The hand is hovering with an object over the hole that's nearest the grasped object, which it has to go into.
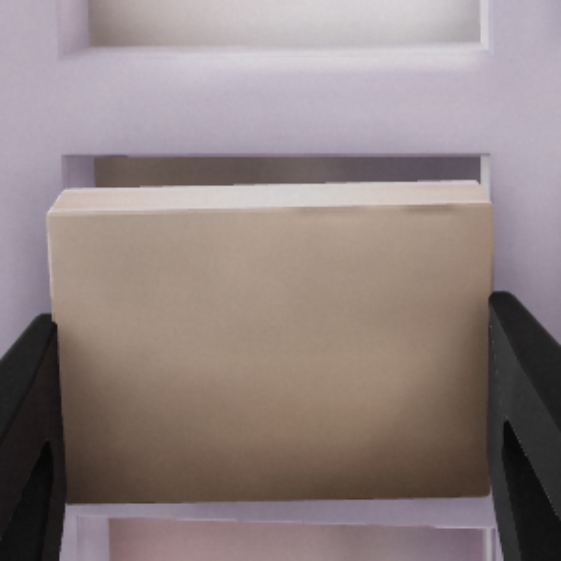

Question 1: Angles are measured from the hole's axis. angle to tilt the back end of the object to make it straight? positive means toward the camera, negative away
+2°

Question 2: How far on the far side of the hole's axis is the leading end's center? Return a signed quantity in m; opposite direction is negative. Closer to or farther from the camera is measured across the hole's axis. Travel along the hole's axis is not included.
0.000
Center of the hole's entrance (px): (276, 307)
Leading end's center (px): (273, 324)
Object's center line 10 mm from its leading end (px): (272, 359)
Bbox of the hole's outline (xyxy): [63, 154, 492, 461]
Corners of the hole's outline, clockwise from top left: (63, 156), (491, 154), (492, 461), (76, 450)
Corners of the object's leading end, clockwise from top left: (61, 188), (478, 179), (476, 455), (77, 462)
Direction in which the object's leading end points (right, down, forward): [0.01, -0.17, 0.99]
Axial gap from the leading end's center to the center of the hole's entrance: 0.005 m
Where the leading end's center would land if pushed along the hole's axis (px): (277, 310)
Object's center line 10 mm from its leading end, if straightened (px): (264, 353)
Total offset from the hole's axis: 0.000 m
